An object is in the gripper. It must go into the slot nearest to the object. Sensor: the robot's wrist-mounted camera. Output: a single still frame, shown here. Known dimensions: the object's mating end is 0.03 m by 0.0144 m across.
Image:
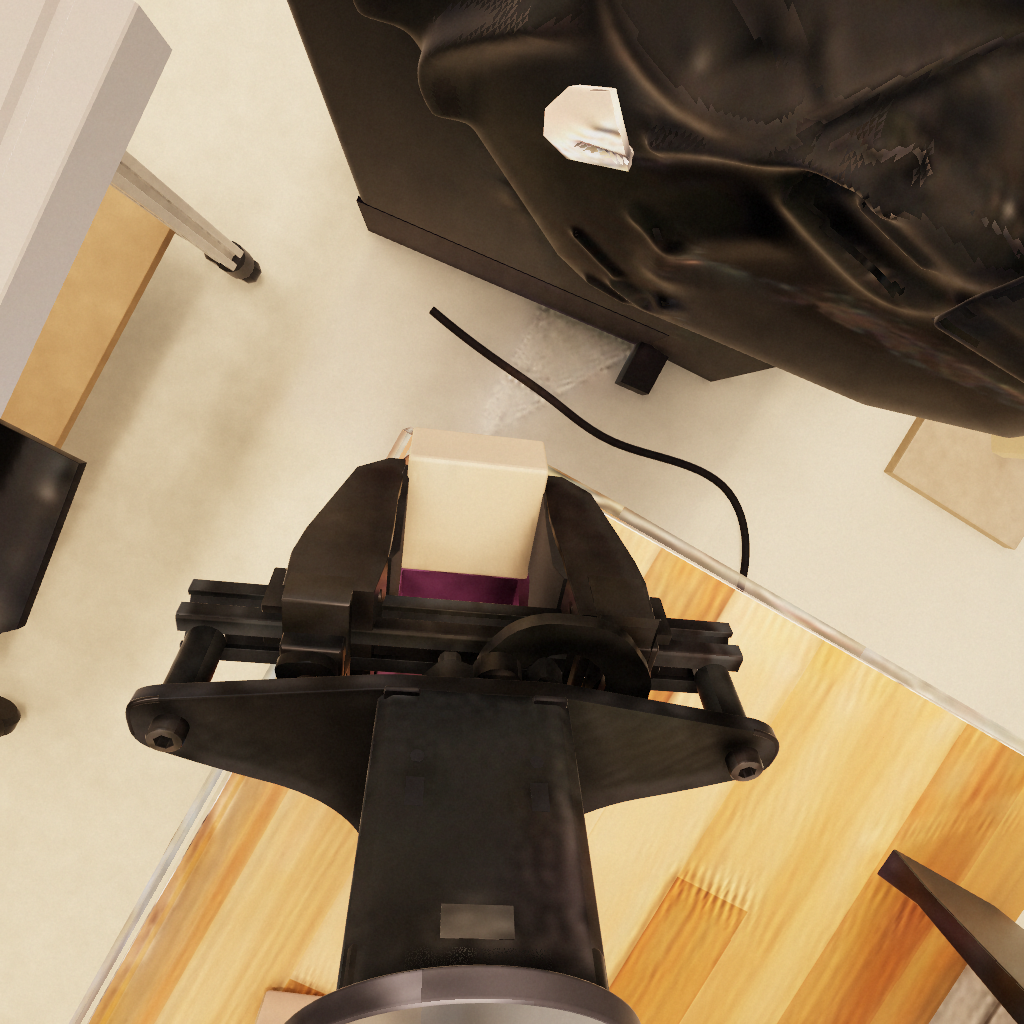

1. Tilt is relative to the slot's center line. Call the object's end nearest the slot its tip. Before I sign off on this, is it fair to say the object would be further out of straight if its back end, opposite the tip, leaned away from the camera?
Yes
